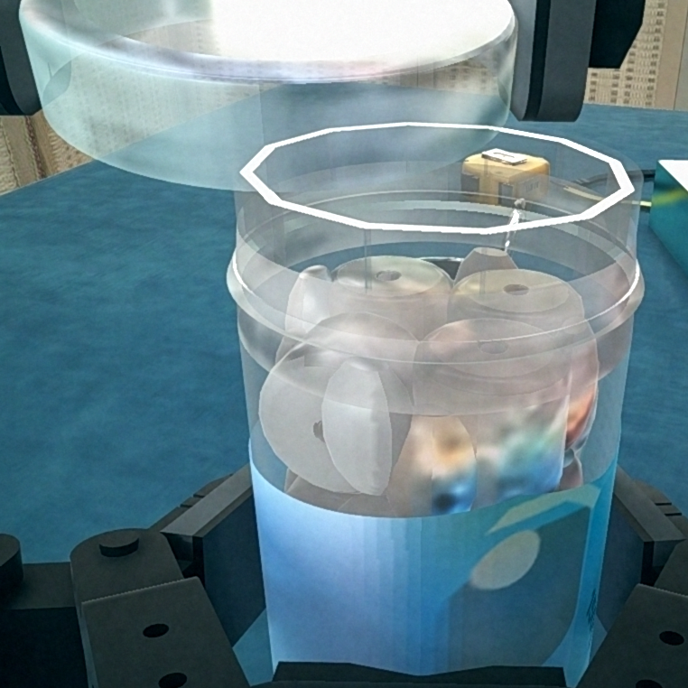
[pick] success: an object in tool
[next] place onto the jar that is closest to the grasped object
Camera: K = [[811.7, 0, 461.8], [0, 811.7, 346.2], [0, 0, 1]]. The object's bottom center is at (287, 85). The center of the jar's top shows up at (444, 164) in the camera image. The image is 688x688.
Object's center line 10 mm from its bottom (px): (282, 1)
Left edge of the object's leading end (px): (51, 77)
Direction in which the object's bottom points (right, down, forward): [-0.08, 0.78, 0.62]
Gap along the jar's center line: 9 mm
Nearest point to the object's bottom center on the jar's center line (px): (445, 91)
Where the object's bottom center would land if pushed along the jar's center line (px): (292, 157)

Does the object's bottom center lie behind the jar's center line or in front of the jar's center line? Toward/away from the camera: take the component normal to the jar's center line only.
Behind

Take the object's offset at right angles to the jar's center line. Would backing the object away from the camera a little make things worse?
Yes

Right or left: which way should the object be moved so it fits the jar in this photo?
right

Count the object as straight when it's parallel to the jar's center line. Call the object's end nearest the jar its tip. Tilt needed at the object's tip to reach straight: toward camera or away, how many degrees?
Toward, 10°

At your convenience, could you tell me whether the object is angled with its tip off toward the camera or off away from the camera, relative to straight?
Away

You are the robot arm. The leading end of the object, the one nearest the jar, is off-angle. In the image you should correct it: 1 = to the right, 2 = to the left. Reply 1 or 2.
1
